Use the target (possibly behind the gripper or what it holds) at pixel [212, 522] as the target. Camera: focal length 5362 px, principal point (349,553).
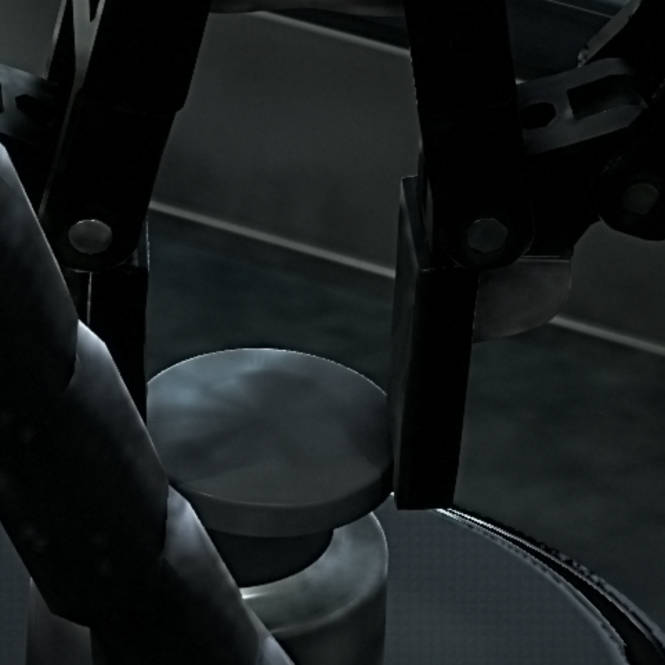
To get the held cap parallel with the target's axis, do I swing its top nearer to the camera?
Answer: no
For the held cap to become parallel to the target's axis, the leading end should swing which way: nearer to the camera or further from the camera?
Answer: nearer
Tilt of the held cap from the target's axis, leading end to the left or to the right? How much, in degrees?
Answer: 0.2° right
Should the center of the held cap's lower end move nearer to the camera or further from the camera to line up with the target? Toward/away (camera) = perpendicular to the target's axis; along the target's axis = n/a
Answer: nearer
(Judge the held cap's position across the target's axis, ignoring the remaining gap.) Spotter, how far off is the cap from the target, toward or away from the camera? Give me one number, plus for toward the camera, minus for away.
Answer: -3 mm
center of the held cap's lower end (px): (263,460)
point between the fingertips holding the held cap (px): (265,470)
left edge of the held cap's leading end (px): (125,452)
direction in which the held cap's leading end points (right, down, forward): [-0.06, 0.81, 0.59]
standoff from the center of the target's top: 8 mm
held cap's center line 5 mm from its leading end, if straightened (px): (266,426)
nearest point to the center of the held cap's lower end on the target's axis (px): (215,469)
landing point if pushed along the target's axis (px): (260,512)
